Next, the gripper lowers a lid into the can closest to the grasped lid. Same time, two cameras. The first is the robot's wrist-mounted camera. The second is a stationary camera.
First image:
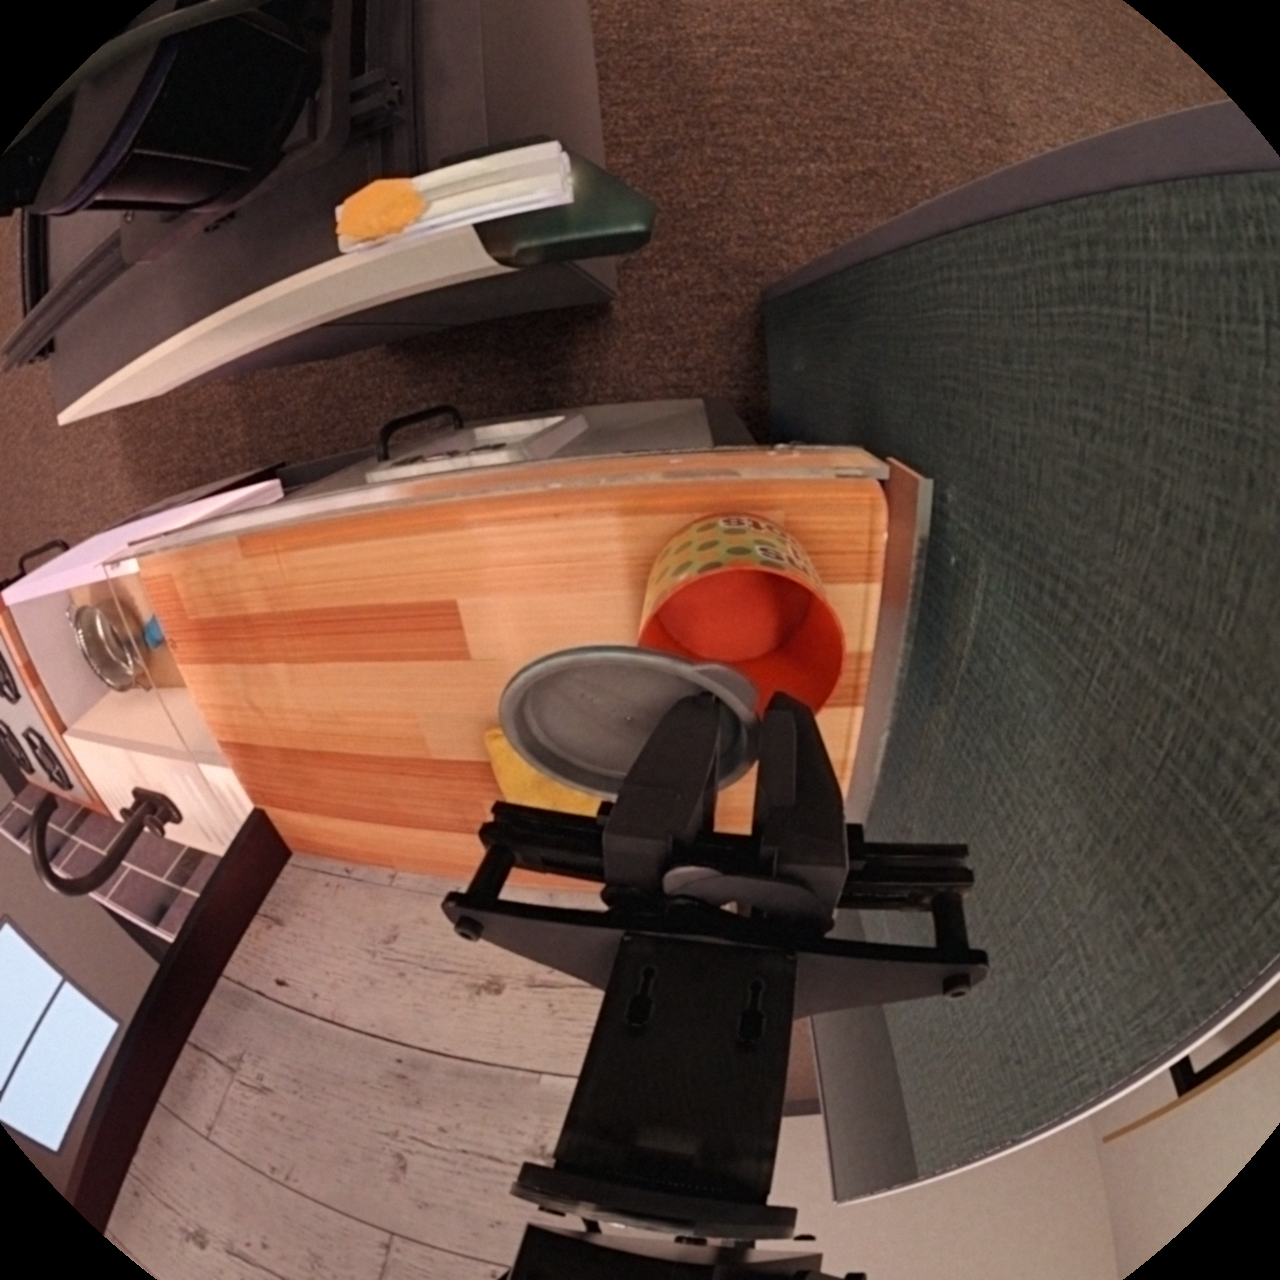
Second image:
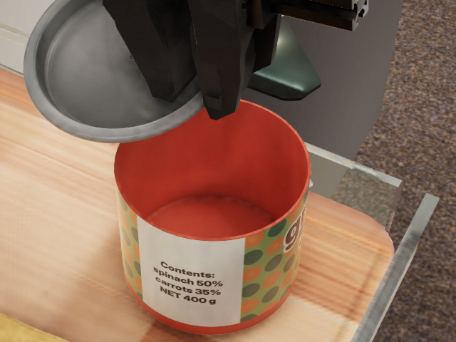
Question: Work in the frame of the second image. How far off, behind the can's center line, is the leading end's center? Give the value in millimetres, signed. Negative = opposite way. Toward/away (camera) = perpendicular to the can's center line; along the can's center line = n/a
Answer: 17.7

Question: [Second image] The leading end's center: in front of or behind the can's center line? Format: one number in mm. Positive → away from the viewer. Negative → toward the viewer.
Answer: 17.7

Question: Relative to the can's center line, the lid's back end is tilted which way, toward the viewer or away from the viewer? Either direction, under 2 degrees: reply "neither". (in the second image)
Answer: Toward

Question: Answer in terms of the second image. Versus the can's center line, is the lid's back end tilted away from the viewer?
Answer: No

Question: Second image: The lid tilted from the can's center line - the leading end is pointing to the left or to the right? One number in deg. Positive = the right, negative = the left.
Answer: 11

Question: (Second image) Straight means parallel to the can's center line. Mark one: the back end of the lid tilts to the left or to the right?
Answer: left

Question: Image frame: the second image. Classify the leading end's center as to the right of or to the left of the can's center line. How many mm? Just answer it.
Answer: Left, 24.4 mm

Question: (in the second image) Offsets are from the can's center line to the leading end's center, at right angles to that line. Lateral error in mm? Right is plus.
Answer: -24.4 mm

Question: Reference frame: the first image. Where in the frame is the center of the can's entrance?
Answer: [742, 665]

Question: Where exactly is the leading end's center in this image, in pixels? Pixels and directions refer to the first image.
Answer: [631, 720]

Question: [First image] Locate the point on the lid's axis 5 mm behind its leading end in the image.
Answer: [628, 736]

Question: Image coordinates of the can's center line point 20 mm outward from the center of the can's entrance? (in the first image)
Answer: [747, 705]

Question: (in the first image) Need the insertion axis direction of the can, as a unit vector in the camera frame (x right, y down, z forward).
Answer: [0.09, -0.49, 0.87]

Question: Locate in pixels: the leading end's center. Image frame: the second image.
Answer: [132, 59]

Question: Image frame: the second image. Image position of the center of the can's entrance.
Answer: [212, 162]

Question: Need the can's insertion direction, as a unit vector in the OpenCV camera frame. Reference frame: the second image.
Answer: [-0.02, 0.67, 0.74]

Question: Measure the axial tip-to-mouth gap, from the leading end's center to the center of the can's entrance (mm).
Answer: 29.0 mm

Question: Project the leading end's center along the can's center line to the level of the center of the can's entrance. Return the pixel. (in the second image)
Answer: [137, 126]

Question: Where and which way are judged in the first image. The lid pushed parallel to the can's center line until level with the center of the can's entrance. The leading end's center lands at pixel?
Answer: [641, 661]
